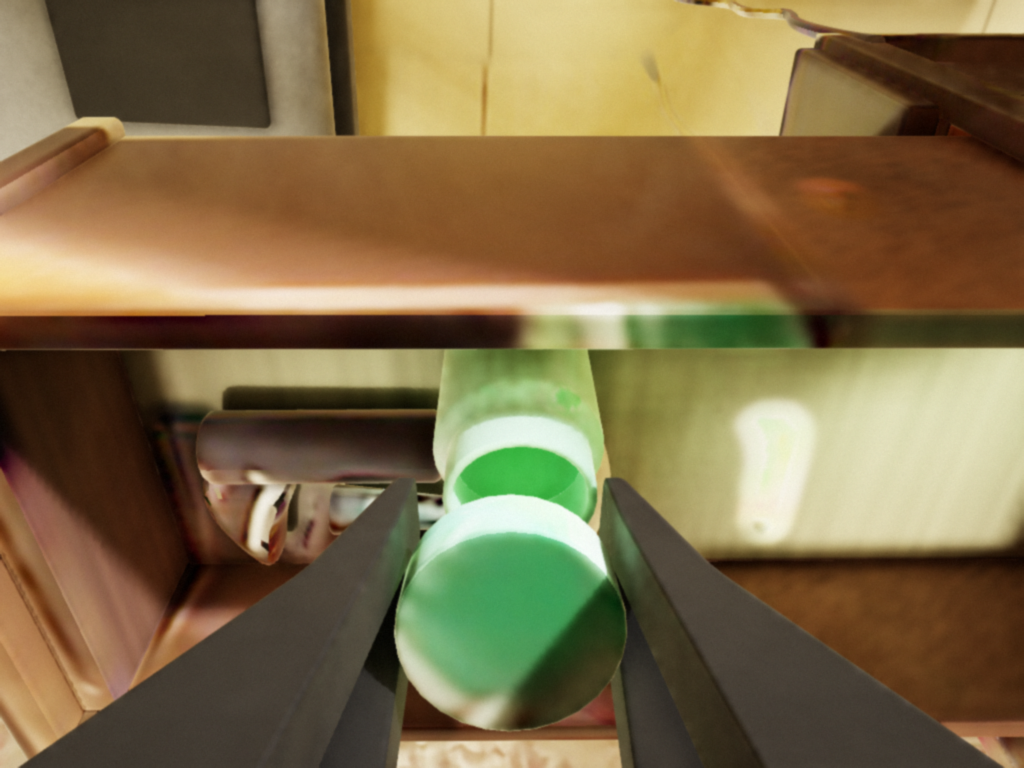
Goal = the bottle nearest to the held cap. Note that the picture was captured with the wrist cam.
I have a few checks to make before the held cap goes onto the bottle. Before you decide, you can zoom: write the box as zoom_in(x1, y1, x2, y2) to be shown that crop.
zoom_in(320, 330, 740, 750)
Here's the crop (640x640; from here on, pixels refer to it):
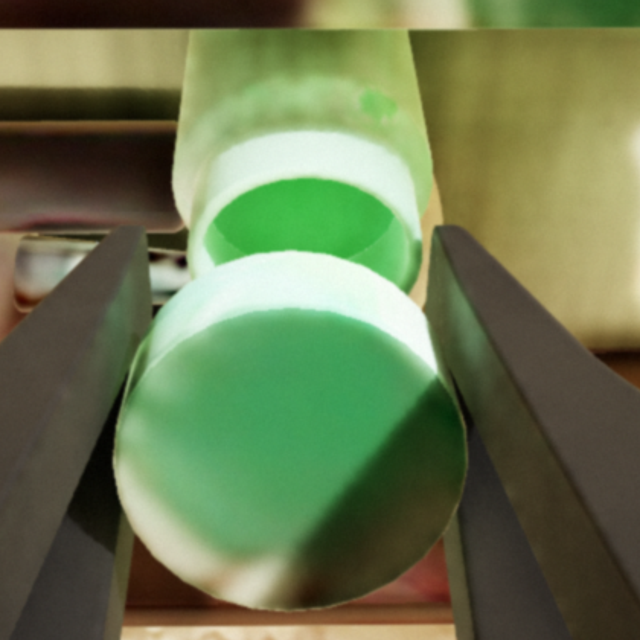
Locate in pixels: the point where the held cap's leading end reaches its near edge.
(285, 247)
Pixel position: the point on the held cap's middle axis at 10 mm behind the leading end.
(290, 460)
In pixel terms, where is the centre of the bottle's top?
(304, 263)
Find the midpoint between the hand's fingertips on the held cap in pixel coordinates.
(289, 270)
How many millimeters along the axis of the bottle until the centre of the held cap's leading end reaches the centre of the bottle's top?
17.6 mm
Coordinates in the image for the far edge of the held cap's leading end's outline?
(293, 531)
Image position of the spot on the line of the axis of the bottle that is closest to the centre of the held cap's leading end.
(308, 394)
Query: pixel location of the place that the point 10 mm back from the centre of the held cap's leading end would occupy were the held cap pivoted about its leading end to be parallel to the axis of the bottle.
(290, 488)
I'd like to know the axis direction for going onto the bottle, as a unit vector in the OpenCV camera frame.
[-0.01, -0.55, 0.83]
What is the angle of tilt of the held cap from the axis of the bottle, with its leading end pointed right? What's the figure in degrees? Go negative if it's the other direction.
0
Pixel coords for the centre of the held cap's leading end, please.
(289, 395)
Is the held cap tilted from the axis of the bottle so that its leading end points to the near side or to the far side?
Far side
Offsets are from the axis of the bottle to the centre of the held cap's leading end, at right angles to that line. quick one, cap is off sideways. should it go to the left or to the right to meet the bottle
to the right
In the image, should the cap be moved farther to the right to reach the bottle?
Yes
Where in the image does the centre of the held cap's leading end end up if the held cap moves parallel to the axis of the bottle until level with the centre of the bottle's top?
(288, 263)
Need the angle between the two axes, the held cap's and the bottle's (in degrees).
17°
